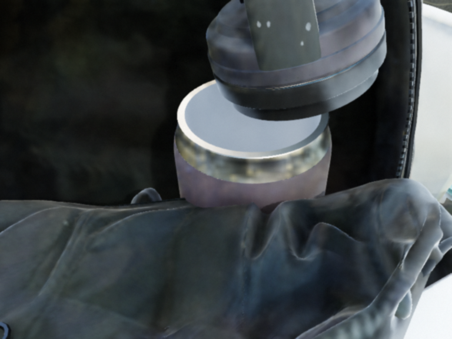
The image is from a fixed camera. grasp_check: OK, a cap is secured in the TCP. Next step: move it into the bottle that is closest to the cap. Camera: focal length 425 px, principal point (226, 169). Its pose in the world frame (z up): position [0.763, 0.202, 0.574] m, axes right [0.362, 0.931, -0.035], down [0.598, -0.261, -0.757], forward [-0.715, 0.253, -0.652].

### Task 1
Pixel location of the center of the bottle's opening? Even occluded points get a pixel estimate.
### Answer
(252, 110)

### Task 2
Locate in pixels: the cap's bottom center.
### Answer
(300, 78)

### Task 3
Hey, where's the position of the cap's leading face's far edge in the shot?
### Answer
(299, 47)

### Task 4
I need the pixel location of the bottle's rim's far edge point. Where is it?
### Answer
(256, 77)

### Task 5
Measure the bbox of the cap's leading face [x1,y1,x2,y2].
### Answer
[230, 44, 378, 121]

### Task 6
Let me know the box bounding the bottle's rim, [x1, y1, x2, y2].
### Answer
[184, 77, 320, 152]

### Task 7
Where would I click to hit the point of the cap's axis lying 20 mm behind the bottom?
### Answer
(292, 38)

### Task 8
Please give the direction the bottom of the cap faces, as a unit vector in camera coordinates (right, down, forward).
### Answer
[0.27, 0.76, 0.59]

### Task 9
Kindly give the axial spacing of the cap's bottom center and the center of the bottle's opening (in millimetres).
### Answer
20.8

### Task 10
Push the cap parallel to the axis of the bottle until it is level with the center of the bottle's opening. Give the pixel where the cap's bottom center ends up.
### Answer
(297, 115)

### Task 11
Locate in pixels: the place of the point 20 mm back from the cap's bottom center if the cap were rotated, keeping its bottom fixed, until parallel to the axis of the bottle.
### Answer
(304, 38)

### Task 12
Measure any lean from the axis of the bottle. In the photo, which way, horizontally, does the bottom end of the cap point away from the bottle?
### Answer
Right

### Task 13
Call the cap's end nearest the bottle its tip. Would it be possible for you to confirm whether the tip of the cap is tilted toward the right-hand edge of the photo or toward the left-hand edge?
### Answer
It is tilted toward the right-hand edge.

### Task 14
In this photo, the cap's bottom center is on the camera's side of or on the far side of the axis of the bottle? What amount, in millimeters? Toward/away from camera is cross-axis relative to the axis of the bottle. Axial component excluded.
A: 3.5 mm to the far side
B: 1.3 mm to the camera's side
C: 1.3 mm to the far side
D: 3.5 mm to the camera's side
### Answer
D

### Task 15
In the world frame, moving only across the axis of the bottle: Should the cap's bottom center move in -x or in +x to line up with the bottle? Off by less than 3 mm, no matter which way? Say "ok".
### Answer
-x

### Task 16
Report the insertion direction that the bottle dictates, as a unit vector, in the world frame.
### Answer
[0.00, 0.00, -1.00]

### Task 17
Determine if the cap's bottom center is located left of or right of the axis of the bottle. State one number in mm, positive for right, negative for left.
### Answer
23.0

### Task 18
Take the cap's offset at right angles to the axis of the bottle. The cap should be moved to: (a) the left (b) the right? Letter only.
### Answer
a

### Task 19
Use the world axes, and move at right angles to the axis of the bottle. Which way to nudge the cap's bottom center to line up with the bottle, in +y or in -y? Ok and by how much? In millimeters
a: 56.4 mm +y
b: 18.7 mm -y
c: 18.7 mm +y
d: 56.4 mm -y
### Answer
b

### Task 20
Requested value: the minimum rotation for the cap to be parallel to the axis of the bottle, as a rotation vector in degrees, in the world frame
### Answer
[-12, 7, 0]

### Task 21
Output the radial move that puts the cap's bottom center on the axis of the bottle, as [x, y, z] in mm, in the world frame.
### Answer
[-13.7, -18.7, 0.0]
